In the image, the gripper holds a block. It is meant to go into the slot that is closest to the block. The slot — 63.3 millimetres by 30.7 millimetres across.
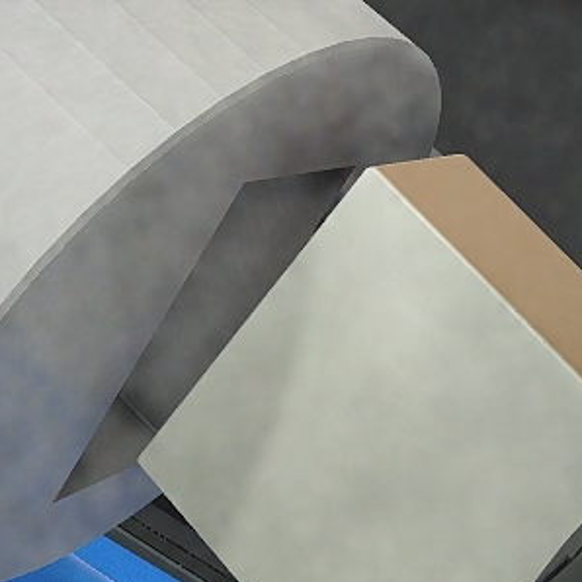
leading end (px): (296, 308)
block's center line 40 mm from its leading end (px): (481, 514)
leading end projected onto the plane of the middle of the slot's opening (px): (247, 262)
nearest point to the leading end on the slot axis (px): (249, 380)
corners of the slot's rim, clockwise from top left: (244, 182), (356, 165), (172, 448), (52, 503)
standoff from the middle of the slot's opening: 10 mm
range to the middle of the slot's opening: 18.2 cm
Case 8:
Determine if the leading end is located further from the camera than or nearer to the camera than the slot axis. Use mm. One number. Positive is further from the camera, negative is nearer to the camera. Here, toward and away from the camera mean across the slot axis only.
-8
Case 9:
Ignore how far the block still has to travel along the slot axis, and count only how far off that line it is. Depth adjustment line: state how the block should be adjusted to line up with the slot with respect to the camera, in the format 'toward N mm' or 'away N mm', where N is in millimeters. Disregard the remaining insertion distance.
away 8 mm
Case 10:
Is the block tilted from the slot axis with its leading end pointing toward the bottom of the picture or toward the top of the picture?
up
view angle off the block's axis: 75°
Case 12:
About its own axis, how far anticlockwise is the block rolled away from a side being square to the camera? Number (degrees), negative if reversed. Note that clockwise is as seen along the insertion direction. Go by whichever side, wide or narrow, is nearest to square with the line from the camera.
31
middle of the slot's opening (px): (203, 335)
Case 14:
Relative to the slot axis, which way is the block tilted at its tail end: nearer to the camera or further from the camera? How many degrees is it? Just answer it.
further, 2°
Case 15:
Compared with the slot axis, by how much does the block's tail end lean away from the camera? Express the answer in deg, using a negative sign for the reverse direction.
2
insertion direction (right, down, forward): [-0.72, -0.66, 0.23]
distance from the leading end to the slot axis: 15 mm
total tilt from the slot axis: 5°
